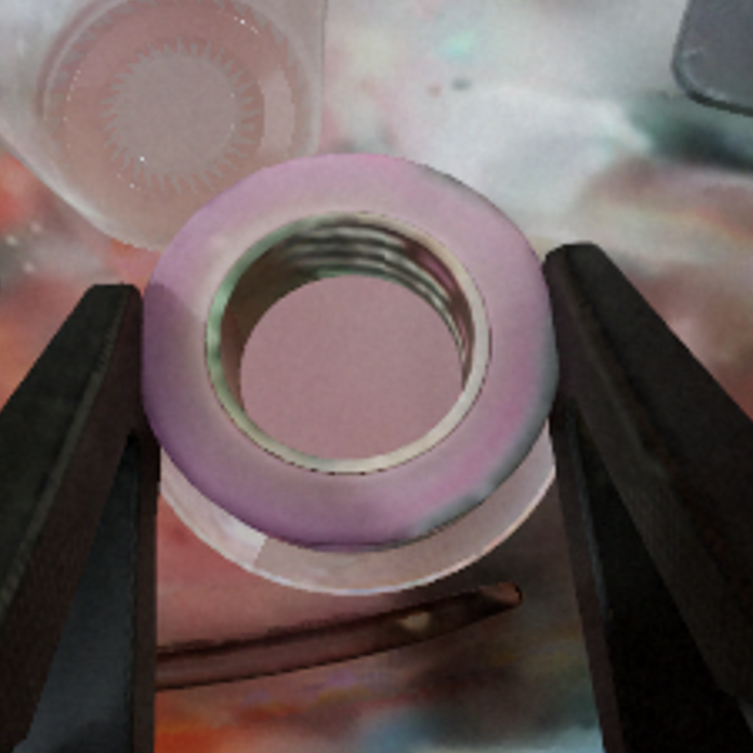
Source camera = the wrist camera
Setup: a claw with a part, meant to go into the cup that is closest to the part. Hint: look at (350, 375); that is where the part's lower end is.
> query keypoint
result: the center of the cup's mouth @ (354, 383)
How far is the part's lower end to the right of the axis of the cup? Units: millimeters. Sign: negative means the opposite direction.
0

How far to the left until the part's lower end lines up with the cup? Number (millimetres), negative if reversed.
0

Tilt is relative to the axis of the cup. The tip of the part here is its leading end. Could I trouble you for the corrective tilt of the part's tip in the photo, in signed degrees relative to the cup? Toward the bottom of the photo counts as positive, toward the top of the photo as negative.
-14°

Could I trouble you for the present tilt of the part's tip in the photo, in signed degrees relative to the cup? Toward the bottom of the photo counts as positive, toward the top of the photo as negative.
+14°

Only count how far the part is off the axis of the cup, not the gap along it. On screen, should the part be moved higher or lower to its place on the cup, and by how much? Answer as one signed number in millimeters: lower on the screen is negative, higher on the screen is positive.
-1 mm

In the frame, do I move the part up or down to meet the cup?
down

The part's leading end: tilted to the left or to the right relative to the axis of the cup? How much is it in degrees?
Right, 1 degree

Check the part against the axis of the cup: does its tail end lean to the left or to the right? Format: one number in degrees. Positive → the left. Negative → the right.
+1
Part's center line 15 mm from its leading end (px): (347, 343)
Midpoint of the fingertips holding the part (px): (344, 304)
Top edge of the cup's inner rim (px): (353, 174)
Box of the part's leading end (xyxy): [165, 211, 537, 552]
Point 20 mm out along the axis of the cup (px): (355, 388)

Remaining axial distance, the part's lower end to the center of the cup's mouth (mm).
Unclear when looking along the axis: probably 0 to 11 mm. A side view would settle it.
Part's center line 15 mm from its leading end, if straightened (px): (351, 378)
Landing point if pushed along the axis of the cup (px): (350, 374)
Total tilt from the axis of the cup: 14 degrees
